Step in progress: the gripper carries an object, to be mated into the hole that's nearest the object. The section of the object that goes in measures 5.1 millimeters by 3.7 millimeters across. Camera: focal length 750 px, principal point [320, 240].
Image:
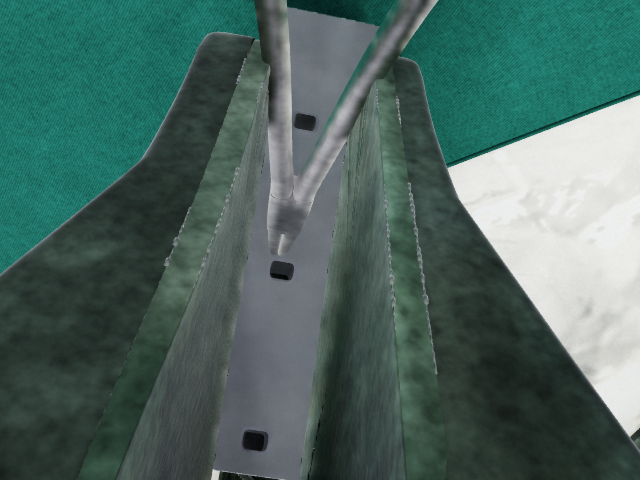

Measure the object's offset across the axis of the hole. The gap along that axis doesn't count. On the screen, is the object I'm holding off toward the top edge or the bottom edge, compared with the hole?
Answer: bottom
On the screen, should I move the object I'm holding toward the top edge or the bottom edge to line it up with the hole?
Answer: top
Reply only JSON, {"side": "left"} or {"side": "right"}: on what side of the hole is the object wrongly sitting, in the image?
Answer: {"side": "left"}
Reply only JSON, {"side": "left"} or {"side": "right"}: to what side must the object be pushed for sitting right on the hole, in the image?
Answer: {"side": "right"}
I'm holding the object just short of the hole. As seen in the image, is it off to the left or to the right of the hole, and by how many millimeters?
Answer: To the left, 4 mm
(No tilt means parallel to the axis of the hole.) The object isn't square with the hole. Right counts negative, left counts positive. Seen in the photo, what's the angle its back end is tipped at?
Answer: 2°
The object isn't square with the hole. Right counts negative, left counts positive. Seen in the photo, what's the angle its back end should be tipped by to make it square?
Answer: -2°
